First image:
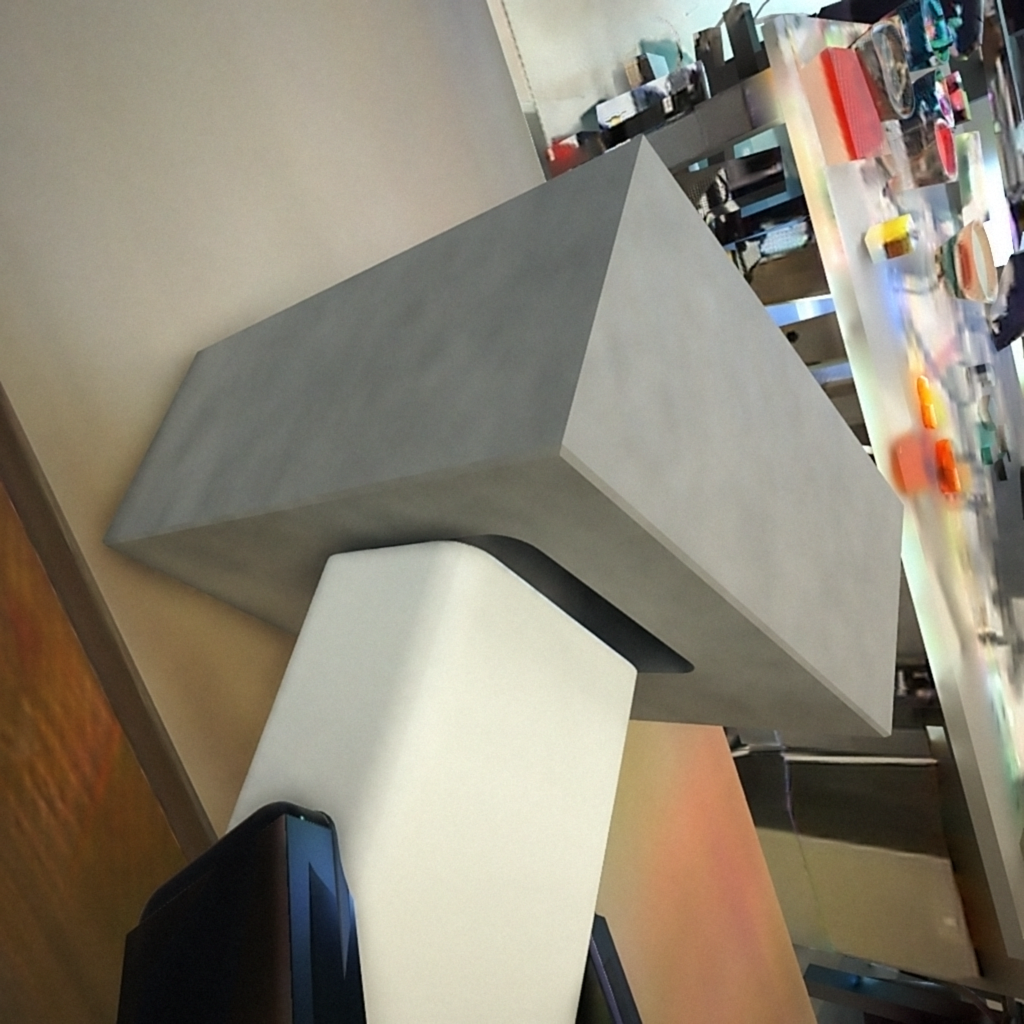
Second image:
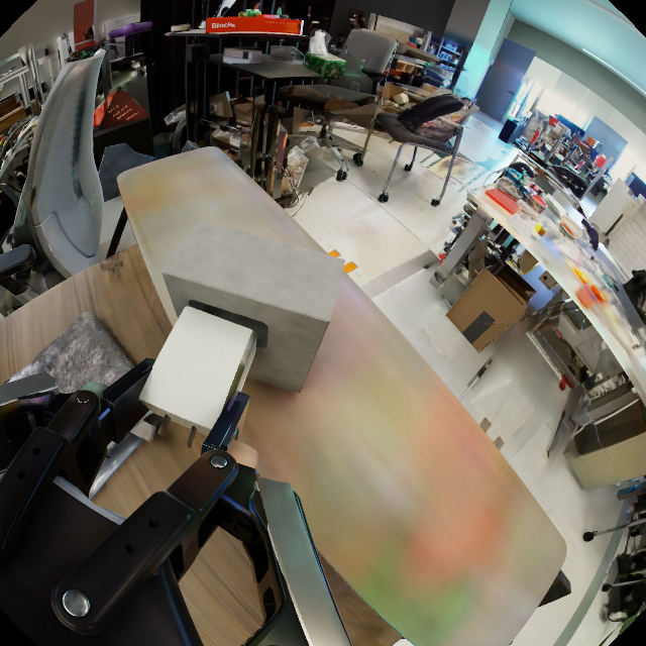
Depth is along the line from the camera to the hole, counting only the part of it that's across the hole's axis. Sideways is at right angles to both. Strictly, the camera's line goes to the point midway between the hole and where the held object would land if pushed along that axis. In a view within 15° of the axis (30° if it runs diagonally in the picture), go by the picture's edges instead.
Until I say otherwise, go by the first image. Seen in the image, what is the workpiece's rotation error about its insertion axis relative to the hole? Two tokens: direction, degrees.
clockwise 2.3
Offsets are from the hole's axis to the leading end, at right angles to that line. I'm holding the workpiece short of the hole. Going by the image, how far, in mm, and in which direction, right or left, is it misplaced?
5.3 mm, left
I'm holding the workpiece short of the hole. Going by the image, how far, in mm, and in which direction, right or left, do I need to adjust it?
5.3 mm, right
